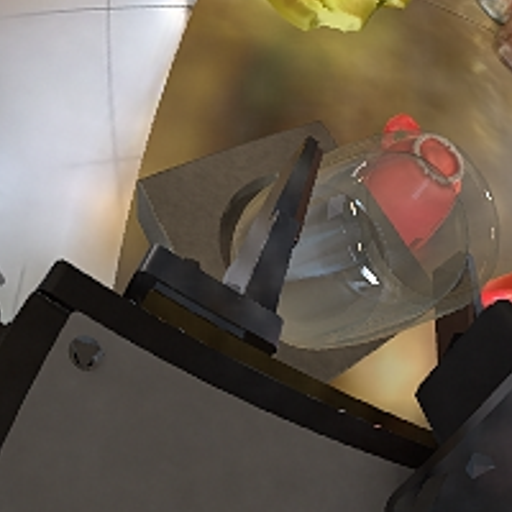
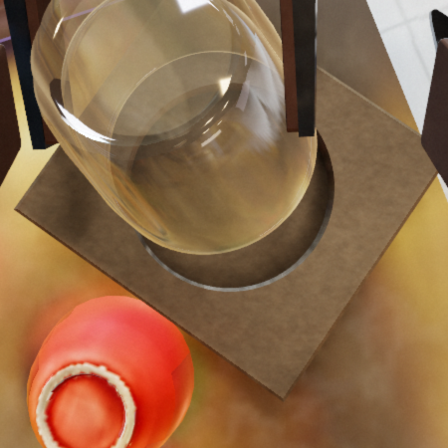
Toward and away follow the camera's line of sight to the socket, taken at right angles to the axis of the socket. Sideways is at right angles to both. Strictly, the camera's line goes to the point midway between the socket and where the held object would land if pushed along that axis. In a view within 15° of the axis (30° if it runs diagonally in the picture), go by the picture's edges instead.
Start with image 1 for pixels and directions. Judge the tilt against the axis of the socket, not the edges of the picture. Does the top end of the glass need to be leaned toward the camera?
No

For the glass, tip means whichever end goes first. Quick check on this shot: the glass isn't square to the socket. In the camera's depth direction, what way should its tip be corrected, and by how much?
Toward the camera, 8°

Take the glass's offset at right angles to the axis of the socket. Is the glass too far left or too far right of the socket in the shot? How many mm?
Right, 10 mm

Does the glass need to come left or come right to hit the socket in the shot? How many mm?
Left, 10 mm

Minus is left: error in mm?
10 mm

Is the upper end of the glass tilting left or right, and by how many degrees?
Right, 13 degrees

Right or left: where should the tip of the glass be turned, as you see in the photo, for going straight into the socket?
right

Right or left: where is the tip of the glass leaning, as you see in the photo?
left

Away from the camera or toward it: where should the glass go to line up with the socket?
Away from it
